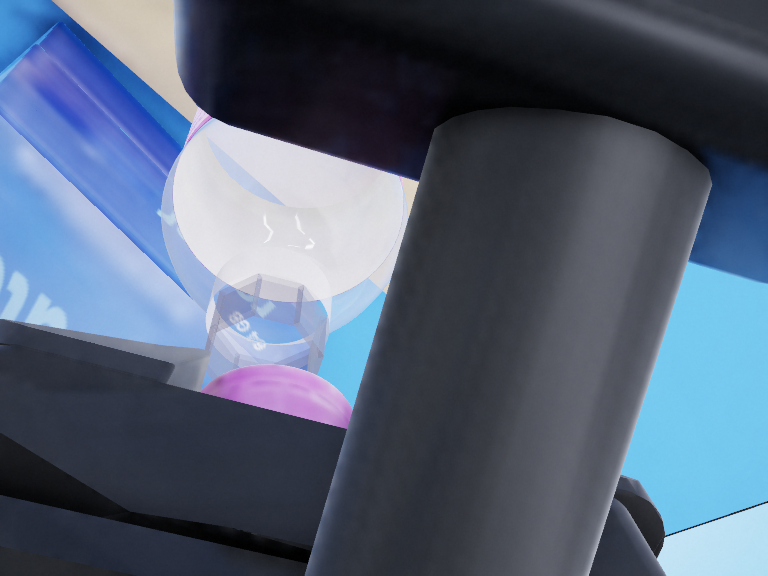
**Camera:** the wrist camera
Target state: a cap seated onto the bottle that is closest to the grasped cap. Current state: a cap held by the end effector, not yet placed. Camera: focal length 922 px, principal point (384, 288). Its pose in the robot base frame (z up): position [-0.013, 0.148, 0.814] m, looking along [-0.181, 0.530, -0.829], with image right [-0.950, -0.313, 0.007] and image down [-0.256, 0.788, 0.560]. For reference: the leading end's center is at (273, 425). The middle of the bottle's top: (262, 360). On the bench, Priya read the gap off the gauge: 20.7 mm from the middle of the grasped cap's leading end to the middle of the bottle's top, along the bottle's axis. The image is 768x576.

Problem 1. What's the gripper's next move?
Swing the cap's rear end 3 degrees towards the camera, pivoting on its leading end. Move the cap 4.0 mm left and 2.2 mm away from the camera. Then push it straight on.

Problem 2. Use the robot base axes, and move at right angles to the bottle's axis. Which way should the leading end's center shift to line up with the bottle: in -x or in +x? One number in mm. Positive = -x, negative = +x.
-3.7

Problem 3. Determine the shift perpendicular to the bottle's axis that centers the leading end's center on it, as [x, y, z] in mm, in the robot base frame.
[3.7, 2.7, 0.0]

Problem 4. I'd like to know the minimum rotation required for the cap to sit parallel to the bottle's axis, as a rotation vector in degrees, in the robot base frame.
[3, 0, 0]

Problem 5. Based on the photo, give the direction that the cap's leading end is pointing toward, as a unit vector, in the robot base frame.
[0.01, -0.04, -1.00]

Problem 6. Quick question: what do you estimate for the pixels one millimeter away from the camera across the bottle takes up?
3.9

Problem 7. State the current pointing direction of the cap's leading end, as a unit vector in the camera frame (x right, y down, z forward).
[0.00, -0.60, 0.80]

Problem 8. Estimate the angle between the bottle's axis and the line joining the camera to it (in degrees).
39

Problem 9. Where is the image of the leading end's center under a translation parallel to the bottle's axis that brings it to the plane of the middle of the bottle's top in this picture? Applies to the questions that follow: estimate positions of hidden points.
(283, 354)

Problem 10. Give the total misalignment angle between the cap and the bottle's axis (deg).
3
